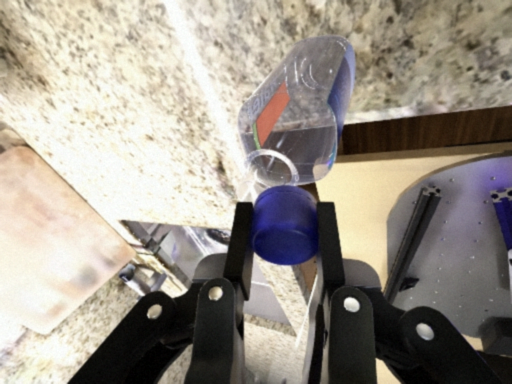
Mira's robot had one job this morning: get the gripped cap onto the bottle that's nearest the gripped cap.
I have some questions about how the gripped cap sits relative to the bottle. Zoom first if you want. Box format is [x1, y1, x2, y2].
[180, 120, 370, 310]
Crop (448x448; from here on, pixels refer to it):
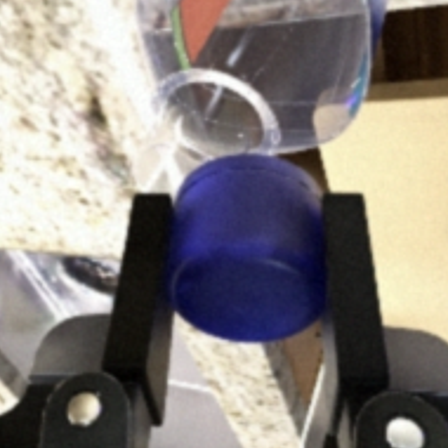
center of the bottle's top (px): (184,181)
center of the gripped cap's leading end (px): (248,209)
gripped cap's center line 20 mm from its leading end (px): (246,288)
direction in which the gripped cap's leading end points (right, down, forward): [0.10, -0.67, 0.73]
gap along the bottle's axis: 4.8 mm
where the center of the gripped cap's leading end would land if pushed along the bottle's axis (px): (255,192)
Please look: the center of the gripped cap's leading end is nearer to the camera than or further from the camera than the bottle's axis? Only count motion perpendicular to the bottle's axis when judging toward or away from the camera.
nearer
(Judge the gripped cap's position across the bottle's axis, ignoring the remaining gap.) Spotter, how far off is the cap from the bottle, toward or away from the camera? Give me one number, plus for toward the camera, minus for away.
+6.2 mm
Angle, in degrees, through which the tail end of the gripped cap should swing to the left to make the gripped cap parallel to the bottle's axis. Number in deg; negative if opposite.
13
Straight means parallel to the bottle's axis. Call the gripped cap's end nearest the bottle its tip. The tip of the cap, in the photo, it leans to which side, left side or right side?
left
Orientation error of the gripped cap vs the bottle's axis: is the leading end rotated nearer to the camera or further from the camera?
further
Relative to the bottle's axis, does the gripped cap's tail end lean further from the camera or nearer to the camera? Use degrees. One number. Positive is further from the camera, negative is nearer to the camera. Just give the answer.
-8
